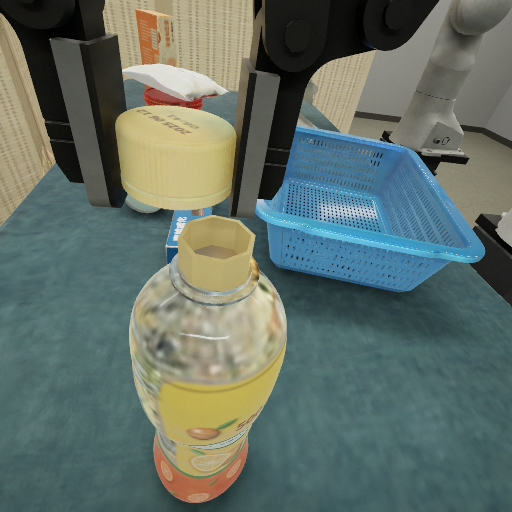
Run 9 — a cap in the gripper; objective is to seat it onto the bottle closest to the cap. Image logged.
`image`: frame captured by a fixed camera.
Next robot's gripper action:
Shift the cap 12.1 mm right and 3.2 mm closer to the camera. Then push it straight on.
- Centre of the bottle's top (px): (218, 236)
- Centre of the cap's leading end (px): (179, 182)
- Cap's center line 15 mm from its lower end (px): (178, 129)
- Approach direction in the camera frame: [-0.14, 0.75, 0.64]
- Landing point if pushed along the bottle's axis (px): (180, 229)
